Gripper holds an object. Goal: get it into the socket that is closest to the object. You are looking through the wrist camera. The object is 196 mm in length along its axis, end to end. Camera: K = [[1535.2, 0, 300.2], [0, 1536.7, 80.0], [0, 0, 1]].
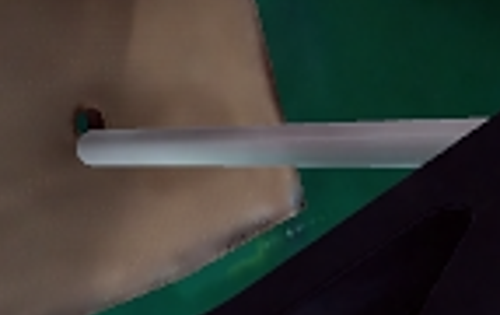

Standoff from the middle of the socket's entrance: 0.08 cm
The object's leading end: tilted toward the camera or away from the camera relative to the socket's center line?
Away
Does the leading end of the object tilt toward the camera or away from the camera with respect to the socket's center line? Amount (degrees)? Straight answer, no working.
7 deg away
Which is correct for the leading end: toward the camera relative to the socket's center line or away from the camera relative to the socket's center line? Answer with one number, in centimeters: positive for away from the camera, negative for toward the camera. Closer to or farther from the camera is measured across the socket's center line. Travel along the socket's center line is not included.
-0.08
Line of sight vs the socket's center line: 34 deg
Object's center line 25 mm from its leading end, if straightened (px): (200, 146)
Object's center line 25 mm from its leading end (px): (180, 146)
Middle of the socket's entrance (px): (90, 124)
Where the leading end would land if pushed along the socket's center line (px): (86, 147)
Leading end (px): (89, 147)
